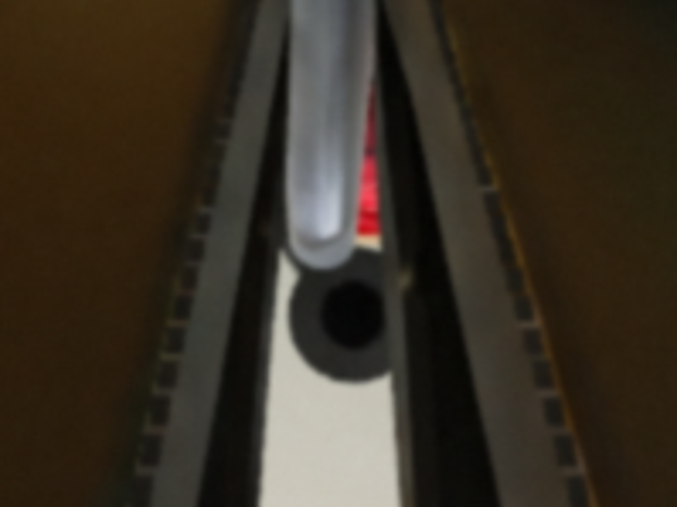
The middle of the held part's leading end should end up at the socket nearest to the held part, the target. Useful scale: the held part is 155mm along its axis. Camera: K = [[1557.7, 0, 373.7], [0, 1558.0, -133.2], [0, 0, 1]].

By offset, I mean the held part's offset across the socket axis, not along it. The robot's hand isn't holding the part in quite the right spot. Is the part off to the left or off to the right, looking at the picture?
It's off to the left.

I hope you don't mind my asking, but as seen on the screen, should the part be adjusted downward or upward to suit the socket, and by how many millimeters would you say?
Downward, 7.9 mm

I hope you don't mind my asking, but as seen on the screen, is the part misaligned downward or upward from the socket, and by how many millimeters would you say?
Upward, 7.9 mm

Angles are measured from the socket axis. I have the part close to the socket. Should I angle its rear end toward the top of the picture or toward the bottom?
Bottom

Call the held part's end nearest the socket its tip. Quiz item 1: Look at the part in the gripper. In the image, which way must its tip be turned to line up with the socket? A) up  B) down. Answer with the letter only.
A
